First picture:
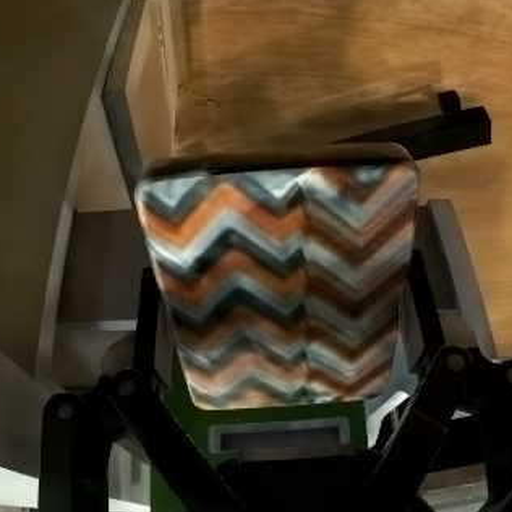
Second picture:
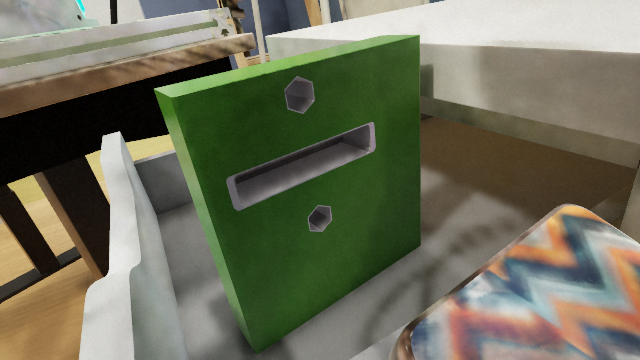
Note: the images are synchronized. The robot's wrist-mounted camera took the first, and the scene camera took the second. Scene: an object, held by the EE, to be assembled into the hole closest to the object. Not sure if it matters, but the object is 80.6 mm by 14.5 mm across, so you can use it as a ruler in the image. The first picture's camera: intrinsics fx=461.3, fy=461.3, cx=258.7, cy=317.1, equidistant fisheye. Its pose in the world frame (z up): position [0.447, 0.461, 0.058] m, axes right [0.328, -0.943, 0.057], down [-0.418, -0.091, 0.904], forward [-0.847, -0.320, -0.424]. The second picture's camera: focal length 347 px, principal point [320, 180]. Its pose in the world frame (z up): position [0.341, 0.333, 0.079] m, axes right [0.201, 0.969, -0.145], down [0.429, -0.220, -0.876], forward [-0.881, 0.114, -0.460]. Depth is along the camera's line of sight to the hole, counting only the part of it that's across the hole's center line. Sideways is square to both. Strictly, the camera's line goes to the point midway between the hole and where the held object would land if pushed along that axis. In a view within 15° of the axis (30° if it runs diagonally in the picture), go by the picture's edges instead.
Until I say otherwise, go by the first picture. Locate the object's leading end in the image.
[290, 393]
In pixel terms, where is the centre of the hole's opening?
[278, 435]
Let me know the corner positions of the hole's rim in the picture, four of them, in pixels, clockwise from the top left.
[214, 426], [342, 417], [345, 443], [214, 451]
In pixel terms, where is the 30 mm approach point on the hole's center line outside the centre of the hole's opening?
[277, 426]
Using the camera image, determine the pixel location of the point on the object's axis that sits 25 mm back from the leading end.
[288, 353]
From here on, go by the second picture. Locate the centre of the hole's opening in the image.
[311, 162]
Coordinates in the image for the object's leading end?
[485, 266]
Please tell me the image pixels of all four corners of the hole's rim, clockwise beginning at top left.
[233, 176], [369, 123], [371, 151], [241, 208]
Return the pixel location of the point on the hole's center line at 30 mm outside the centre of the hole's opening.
[347, 180]
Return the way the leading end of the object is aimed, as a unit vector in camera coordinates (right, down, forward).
[-0.57, -0.61, 0.54]
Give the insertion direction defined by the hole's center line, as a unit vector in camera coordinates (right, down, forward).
[-0.57, -0.30, 0.76]
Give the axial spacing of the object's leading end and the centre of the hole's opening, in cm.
10.19
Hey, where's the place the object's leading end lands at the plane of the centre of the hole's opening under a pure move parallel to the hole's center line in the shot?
[297, 166]
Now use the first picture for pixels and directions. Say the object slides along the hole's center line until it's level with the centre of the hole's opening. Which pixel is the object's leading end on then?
[292, 435]
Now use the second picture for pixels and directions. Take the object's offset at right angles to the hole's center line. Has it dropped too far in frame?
Yes
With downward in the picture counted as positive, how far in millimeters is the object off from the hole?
+5.2 mm
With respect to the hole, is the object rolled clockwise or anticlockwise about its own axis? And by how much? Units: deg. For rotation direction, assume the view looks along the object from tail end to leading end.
0°
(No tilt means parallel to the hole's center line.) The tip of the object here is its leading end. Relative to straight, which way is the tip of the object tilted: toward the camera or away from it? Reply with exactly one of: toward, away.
toward
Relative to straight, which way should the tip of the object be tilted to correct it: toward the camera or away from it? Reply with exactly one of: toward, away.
away
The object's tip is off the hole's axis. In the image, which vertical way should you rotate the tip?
Down
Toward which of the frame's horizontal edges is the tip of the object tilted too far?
Toward the top edge
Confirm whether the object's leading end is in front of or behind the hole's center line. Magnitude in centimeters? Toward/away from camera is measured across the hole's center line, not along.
0.66 cm in front
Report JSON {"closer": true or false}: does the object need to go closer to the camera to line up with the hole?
{"closer": false}
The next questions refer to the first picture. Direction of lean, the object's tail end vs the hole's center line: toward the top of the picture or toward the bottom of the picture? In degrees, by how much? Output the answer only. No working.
22° up
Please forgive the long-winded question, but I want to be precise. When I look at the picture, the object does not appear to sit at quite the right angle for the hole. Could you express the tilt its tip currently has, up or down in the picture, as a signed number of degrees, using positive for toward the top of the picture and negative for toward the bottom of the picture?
-22°
